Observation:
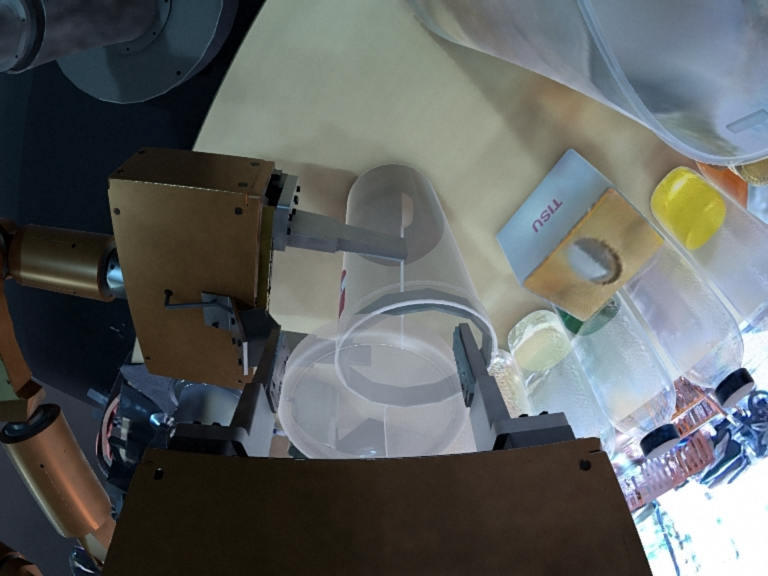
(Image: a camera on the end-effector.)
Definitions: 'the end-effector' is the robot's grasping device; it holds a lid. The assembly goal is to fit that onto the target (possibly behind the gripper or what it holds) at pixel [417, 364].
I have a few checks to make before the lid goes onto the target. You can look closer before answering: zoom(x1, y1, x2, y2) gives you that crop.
zoom(90, 126, 540, 576)
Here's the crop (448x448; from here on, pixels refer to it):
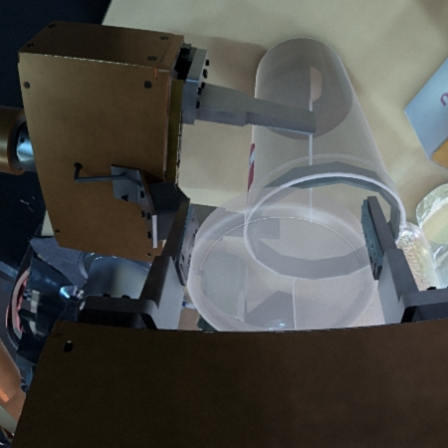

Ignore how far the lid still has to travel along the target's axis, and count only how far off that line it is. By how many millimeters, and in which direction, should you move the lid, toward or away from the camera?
4.1 mm away from the camera

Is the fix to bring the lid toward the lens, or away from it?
Away from the lens, 4.1 mm.

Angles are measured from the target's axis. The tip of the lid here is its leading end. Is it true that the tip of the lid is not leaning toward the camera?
Yes

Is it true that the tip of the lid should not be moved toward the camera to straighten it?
No

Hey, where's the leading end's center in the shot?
(281, 267)

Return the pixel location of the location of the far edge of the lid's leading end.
(290, 328)

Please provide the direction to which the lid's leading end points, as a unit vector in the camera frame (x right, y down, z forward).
[-0.03, -0.39, 0.92]

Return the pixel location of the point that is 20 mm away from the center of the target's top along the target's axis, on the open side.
(330, 265)

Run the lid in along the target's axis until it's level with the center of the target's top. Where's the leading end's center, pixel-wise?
(280, 237)
